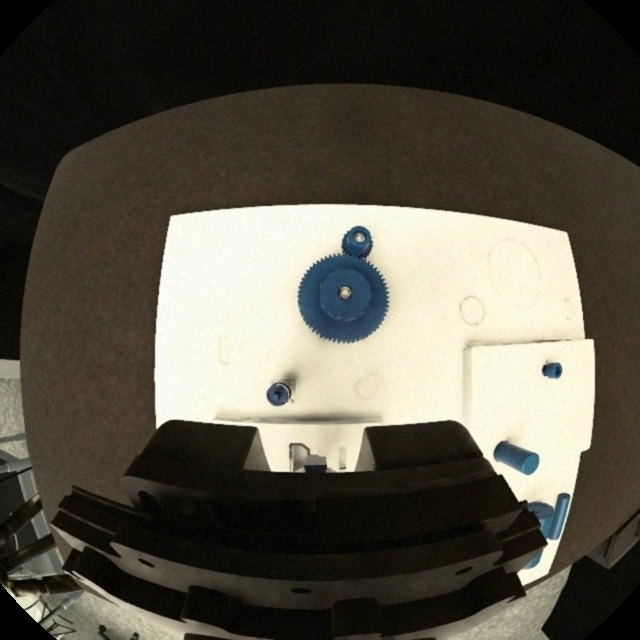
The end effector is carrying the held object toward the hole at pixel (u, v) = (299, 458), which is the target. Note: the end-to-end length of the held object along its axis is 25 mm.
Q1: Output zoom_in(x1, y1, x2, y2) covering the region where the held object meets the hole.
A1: zoom_in(260, 420, 360, 520)
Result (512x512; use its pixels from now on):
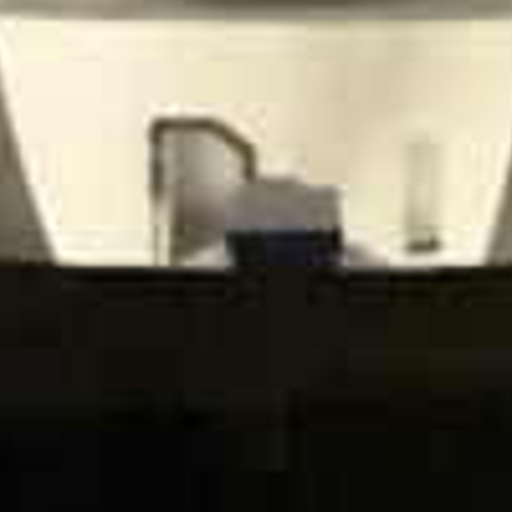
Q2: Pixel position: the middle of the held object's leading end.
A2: (287,242)
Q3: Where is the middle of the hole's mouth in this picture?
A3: (203,196)
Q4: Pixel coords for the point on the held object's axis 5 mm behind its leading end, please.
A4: (287,256)
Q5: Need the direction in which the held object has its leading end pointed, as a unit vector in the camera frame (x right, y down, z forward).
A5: [-0.01, 0.17, 0.99]
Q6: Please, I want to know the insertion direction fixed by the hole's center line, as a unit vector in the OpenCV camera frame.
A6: [0.00, 0.14, 0.99]
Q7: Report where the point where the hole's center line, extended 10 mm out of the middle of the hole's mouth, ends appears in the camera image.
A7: (197,222)
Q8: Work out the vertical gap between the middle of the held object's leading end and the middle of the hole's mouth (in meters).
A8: 0.018 m
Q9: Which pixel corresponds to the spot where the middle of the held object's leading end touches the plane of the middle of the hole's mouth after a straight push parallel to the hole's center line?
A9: (289,195)
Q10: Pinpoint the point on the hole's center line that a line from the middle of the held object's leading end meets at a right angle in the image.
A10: (192,243)
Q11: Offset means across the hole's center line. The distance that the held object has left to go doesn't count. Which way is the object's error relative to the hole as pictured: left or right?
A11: Right
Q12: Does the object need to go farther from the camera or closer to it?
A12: Farther from the camera, by 2 mm.
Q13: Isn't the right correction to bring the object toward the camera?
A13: No
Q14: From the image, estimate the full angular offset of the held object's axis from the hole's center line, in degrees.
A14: 2°
